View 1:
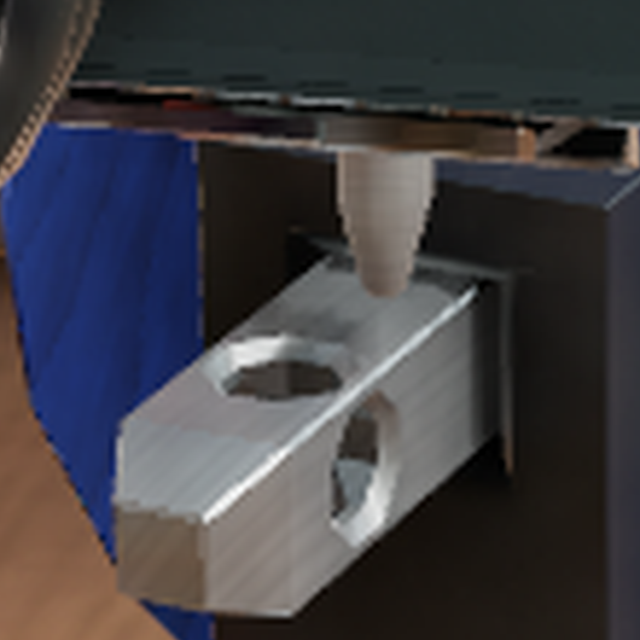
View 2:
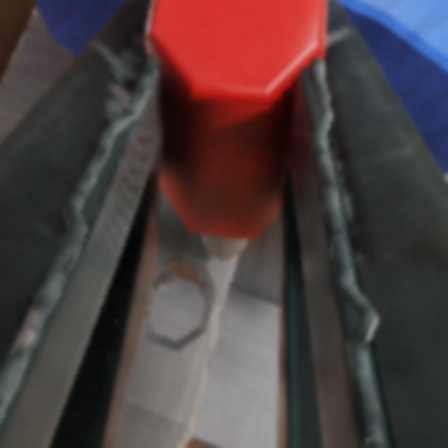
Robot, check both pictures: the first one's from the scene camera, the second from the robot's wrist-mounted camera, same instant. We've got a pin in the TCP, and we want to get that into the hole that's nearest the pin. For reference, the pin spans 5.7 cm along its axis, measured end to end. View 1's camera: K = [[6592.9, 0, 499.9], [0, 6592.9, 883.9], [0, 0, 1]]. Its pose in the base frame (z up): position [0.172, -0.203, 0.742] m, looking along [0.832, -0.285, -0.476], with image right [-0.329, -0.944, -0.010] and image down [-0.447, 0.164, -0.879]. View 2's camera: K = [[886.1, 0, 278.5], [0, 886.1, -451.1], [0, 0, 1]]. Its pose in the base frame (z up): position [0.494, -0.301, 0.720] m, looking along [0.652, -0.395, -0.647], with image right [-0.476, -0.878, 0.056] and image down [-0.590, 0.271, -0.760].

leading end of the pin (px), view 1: (384, 293)
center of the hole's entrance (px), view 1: (282, 368)
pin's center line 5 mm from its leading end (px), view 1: (384, 213)
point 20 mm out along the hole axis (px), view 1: (273, 53)
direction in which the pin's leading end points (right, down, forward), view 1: [-0.01, 0.92, 0.39]
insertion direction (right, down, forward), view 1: [0.01, 0.88, 0.48]
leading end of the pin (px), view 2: (224, 249)
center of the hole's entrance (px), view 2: (176, 297)
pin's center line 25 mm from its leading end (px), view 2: (229, 161)
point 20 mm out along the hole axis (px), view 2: (172, 257)
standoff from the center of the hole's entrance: 3 mm
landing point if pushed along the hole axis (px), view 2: (223, 256)
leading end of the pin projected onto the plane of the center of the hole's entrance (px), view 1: (385, 346)
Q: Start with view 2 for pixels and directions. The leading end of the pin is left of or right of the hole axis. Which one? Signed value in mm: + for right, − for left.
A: 6
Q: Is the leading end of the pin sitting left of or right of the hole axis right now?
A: right
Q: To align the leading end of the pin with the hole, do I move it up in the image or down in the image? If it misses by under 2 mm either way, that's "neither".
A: down
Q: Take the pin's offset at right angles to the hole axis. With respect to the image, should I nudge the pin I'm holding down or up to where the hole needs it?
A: down
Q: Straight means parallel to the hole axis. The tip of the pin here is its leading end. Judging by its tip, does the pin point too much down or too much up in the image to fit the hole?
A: down
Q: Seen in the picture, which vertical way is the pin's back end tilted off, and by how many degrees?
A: Up, 6°
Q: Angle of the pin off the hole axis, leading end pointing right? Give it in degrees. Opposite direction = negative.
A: 0
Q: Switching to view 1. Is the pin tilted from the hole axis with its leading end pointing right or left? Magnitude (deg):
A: 1 degree left
